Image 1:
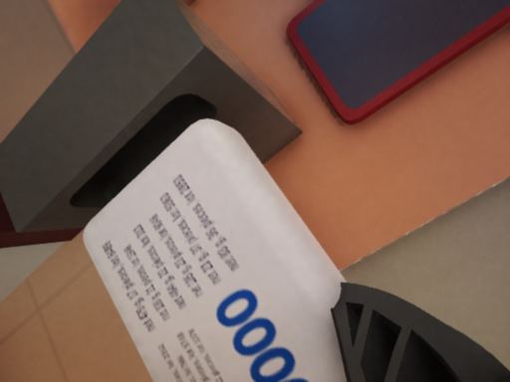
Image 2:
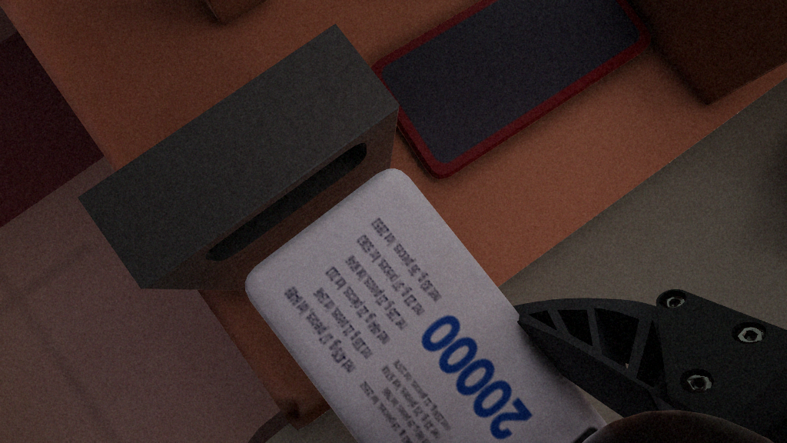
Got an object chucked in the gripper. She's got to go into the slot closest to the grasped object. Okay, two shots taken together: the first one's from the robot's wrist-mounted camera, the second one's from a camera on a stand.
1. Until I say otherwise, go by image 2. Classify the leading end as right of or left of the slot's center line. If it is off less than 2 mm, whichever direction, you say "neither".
Right
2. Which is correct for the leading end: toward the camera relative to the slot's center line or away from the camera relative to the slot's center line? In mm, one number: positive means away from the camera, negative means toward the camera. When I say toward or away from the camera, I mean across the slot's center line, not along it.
-7
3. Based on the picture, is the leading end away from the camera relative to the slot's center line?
No
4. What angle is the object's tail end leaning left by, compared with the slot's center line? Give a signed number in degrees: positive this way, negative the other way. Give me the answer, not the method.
-1.2
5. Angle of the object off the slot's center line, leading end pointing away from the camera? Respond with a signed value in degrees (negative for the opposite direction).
-1.5
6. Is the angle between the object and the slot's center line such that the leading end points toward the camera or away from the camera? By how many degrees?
Toward, 1.5 deg
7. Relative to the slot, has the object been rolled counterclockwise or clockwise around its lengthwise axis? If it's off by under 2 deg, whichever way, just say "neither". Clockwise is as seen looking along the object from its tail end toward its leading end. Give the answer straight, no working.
neither
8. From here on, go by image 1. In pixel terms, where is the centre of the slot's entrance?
(144, 158)
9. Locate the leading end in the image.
(154, 175)
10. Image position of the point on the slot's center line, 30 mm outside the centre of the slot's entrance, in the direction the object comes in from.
(179, 220)
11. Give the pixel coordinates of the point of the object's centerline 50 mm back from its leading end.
(227, 295)
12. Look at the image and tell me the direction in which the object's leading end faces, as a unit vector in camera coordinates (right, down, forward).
[-0.55, -0.80, 0.24]
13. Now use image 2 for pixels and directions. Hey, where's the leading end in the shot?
(318, 221)
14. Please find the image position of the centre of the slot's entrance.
(291, 203)
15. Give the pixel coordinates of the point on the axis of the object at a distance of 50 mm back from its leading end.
(407, 334)
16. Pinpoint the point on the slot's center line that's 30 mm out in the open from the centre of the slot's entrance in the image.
(339, 268)
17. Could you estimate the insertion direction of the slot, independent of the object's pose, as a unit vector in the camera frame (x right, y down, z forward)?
[-0.61, -0.79, 0.09]
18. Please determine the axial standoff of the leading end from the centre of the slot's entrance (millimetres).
13 mm
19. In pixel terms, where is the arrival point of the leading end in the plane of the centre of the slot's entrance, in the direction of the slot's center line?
(297, 192)
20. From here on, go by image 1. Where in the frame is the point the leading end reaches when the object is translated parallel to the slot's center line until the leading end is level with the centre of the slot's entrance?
(139, 148)
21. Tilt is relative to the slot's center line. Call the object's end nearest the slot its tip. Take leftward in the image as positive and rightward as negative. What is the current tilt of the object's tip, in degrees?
1.8°
